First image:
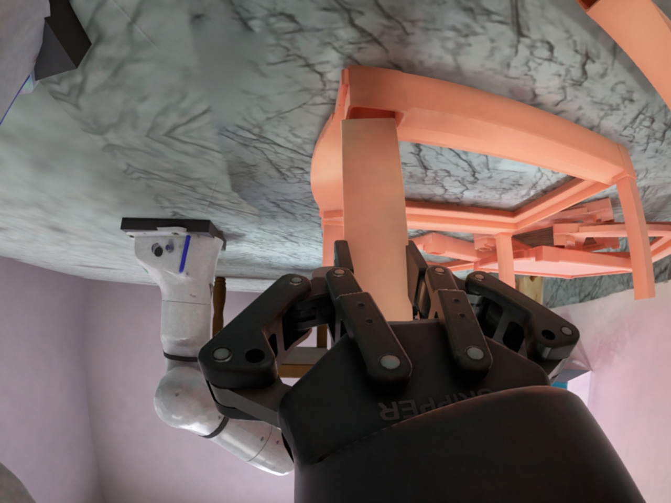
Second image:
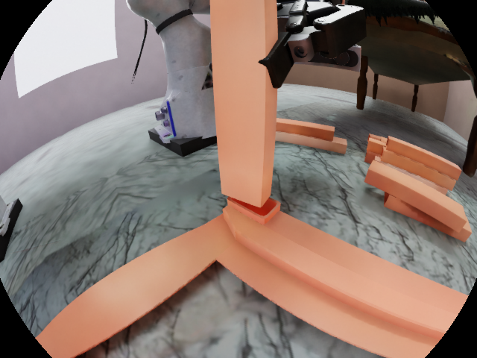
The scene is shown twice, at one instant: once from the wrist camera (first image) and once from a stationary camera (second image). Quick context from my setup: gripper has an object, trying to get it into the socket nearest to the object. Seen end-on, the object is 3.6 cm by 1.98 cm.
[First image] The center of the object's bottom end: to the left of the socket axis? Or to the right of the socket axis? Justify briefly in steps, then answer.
Leading end at [368, 127], socket at [375, 117]
Gap along the axis ≈ 6.9 mm
Pushed straight in, it lands at [367, 119]
Its miss has a component of 8.1 px left
Scale that way ≈ 1.45 px/mm
Offset = 8.1 / 1.45 = 5.6 mm
Answer: left
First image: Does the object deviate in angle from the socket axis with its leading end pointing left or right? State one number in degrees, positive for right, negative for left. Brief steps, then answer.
Leading end at [368, 127]
50 mm back along its center line: [372, 193]
If it were straight, that would be at [370, 193]
The difference has a component of 2.5 px right
At about 1.64 px/mm, that's 2.5 / 1.64 = 1.5 mm
Its tail end leans asin(1.5 / 50) = 2° that way, so its leading end points left
Answer: -2
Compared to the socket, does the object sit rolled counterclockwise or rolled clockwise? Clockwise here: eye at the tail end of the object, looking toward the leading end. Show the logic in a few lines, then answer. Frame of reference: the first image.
Across its leading end, its midline runs from [341, 128] to [394, 126]
Matched to the socket, that would run from [341, 125] to [393, 129]
So it's rolled about 11° counterclockwise
Answer: counterclockwise
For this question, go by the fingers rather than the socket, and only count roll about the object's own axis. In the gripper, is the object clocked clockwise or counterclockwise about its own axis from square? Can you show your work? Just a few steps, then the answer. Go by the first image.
Across its leading end, its midline runs from [341, 128] to [394, 126]
Square in the fingers, that would run from [341, 126] to [393, 128]
So it's rolled about 8° counterclockwise
Answer: counterclockwise
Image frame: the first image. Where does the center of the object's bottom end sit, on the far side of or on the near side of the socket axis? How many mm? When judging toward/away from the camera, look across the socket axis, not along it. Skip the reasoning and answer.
far side, 1.5 mm
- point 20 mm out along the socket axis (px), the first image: [377, 141]
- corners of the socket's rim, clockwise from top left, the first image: [351, 106], [405, 112], [397, 129], [347, 123]
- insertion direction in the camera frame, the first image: [0.02, -0.98, 0.21]
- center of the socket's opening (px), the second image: [253, 200]
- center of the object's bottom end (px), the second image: [246, 193]
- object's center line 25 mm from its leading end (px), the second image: [246, 166]
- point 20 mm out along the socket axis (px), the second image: [253, 180]
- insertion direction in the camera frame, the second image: [0.06, 0.84, 0.55]
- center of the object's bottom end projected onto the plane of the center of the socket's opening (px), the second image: [246, 200]
